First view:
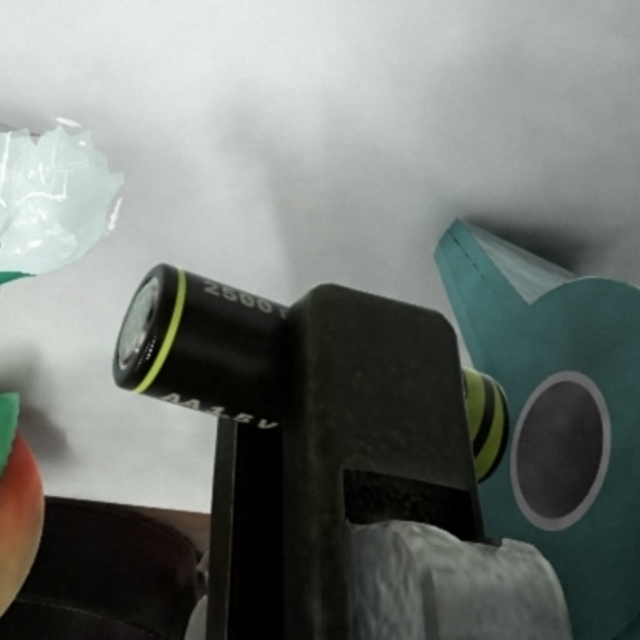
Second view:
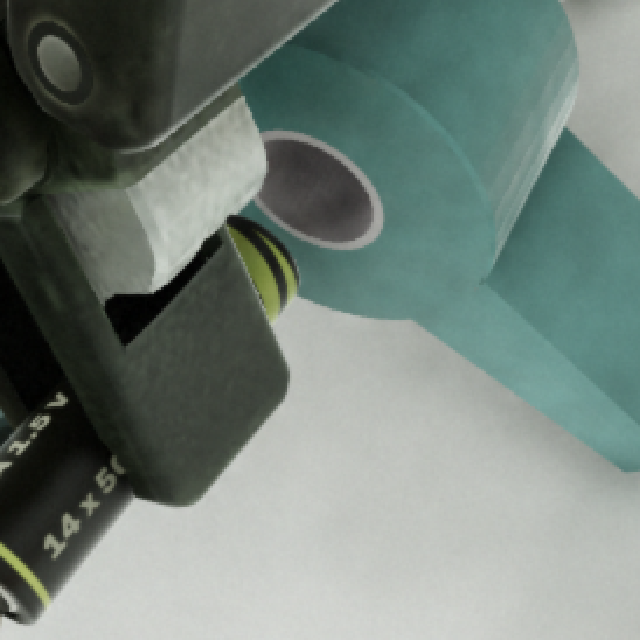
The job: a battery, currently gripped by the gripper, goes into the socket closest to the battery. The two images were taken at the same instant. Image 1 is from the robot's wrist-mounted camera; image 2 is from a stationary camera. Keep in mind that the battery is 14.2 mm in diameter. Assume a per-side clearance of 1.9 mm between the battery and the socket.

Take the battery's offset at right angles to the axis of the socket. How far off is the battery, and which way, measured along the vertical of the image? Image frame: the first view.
1.8 mm toward the bottom

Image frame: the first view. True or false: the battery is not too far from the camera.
True

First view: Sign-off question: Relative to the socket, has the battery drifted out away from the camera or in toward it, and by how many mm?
In toward the camera, 0.7 mm

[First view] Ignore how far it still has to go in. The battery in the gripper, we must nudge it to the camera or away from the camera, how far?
Away from the camera, 0.7 mm.

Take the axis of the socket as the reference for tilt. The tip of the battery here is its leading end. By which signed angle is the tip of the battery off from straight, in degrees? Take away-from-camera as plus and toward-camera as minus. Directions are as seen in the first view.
+4°

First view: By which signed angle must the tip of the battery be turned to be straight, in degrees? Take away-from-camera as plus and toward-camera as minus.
-4°

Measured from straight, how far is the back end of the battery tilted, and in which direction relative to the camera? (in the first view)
4°, toward the camera

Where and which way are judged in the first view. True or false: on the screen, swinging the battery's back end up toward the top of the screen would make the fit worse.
False
